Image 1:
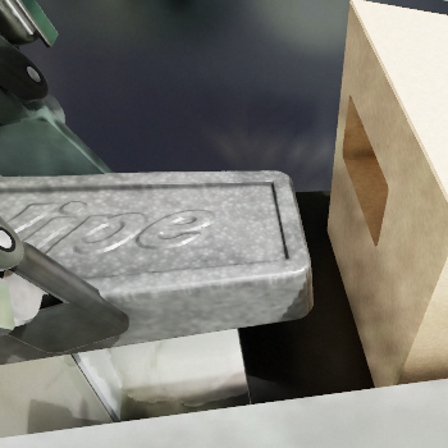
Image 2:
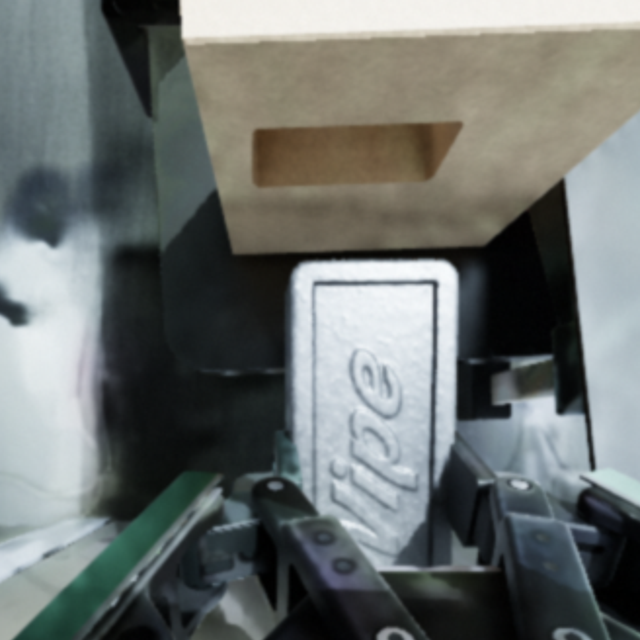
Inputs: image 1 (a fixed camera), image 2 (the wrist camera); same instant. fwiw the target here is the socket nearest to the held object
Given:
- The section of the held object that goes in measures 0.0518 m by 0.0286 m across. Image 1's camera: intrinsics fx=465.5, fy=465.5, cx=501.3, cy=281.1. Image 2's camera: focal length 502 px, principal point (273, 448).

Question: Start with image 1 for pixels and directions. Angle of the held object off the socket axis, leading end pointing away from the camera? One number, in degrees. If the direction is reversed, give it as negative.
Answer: -2
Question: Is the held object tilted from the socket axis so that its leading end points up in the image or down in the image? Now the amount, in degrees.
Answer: 0°
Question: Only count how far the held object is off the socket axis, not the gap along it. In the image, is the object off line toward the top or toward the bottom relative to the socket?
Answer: Toward the bottom
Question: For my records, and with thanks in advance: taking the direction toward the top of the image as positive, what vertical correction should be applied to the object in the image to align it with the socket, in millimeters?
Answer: +25 mm
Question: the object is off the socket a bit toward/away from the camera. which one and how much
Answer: away, 13 mm
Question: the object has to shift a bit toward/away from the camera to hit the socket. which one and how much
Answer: toward, 13 mm
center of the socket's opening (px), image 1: (362, 169)
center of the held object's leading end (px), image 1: (304, 242)
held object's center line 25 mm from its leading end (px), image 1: (228, 249)
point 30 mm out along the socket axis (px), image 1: (271, 170)
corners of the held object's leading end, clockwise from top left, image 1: (294, 173), (316, 267), (315, 313), (295, 223)
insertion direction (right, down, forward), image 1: [0.85, -0.13, 0.51]
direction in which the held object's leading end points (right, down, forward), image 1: [0.87, -0.13, 0.47]
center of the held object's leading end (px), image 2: (365, 268)
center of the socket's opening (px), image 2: (349, 158)
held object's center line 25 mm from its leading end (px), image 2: (365, 346)
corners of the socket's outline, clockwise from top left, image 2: (248, 128), (468, 121), (430, 181), (253, 187)
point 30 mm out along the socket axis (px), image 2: (352, 272)
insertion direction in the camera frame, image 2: [-0.03, -1.00, -0.04]
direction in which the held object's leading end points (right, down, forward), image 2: [-0.01, -1.00, -0.07]
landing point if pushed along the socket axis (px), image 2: (363, 202)
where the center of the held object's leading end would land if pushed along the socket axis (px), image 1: (359, 238)
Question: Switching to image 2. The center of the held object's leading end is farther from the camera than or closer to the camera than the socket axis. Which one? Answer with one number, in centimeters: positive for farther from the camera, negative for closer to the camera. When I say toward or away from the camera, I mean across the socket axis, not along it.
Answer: 2.8
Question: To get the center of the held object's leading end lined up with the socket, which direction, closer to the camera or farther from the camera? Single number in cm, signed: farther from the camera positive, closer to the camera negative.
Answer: -2.8
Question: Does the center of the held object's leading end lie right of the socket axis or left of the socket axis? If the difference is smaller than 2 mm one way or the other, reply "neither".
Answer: right
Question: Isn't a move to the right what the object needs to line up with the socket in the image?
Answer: No
